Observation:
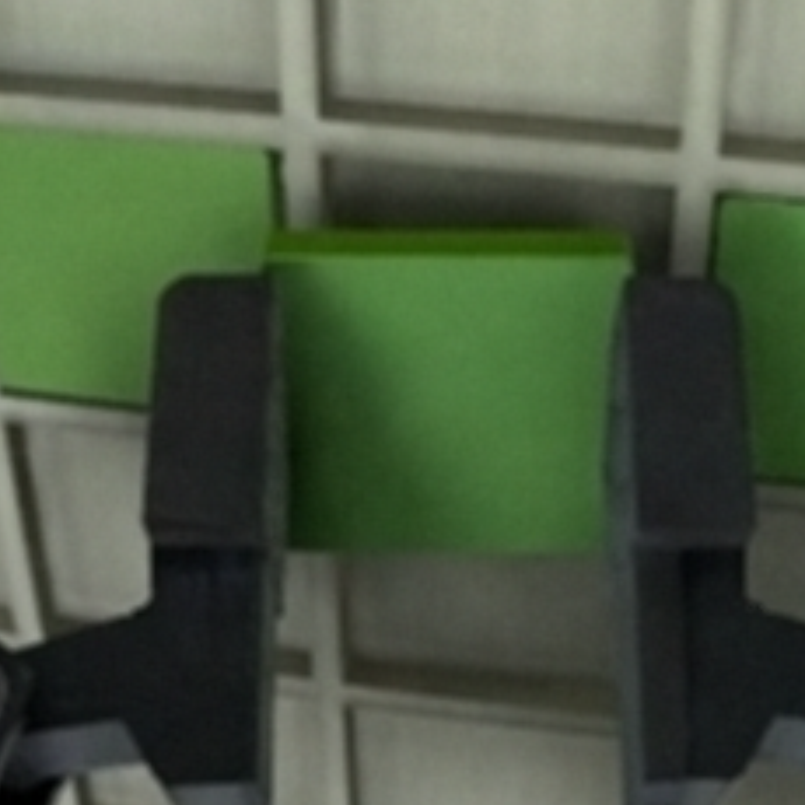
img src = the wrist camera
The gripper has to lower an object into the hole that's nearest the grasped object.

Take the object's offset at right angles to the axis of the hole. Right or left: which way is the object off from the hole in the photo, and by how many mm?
Left, 2.2 mm
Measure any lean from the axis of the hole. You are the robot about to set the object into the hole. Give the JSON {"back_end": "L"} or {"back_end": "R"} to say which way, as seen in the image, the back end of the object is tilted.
{"back_end": "R"}
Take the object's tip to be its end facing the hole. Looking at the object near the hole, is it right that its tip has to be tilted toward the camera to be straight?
Yes
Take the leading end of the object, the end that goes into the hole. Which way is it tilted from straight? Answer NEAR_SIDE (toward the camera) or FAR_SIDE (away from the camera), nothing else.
FAR_SIDE
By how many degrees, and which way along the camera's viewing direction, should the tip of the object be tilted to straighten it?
5° toward the camera
